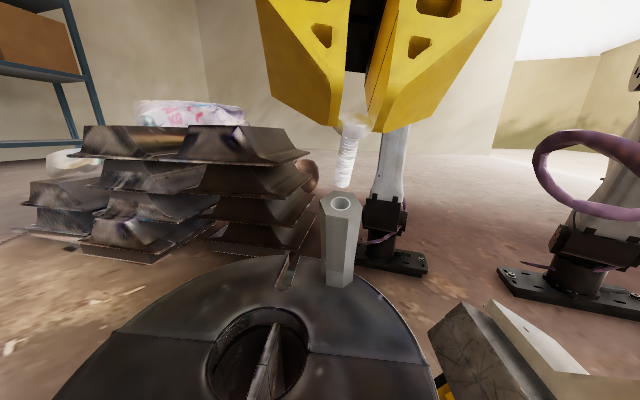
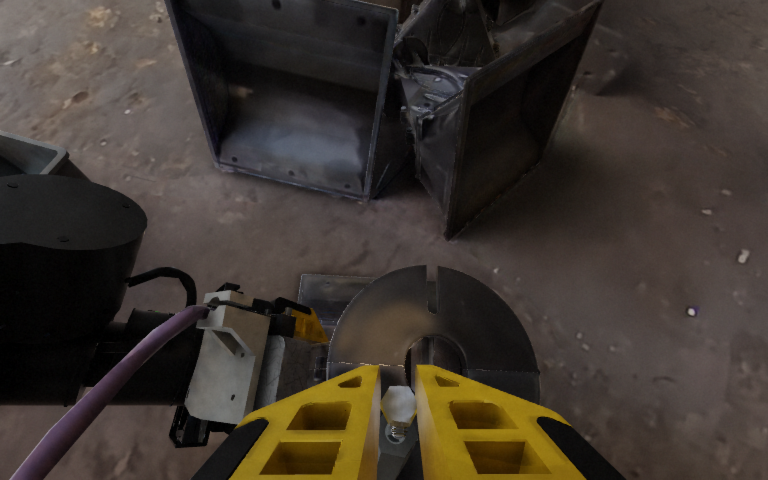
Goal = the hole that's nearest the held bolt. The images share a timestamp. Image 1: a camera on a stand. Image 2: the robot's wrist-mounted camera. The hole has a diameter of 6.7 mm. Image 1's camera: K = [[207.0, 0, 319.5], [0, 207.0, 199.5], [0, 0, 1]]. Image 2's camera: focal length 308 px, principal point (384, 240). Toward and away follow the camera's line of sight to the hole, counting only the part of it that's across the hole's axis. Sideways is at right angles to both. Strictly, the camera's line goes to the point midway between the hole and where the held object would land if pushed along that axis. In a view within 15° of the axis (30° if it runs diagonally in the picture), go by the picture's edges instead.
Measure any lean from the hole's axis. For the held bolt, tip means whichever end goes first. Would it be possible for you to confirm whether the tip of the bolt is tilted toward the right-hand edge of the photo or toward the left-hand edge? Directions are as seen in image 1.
It is tilted toward the left-hand edge.
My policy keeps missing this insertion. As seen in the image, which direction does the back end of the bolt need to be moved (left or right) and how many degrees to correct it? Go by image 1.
Left, 6.7 degrees
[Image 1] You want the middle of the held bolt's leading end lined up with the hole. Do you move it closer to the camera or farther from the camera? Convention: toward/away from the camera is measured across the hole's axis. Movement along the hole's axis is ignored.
Closer
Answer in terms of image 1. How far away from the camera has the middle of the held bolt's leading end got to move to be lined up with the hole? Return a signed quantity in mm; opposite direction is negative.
-2
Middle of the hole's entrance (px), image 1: (340, 203)
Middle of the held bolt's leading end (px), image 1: (341, 183)
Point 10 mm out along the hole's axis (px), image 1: (341, 182)
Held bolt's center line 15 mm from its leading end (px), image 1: (348, 146)
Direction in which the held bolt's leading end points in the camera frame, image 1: [-0.09, 0.74, 0.67]
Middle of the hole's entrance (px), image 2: (395, 431)
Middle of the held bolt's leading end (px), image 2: (399, 430)
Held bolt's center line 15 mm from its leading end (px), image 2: (399, 414)
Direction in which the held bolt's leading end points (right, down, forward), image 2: [0.03, 0.74, 0.67]
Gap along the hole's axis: 8 mm
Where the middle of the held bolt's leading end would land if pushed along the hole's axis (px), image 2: (396, 437)
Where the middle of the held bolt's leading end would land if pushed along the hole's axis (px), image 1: (340, 200)
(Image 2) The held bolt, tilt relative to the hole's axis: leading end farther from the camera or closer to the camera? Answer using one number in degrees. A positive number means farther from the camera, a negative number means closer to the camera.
3.3
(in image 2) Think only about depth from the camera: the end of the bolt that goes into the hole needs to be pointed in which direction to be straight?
Toward the camera
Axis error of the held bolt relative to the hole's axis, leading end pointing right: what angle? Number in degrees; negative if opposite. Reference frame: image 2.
5.9
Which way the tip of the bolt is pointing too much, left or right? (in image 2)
It points too much to the right.
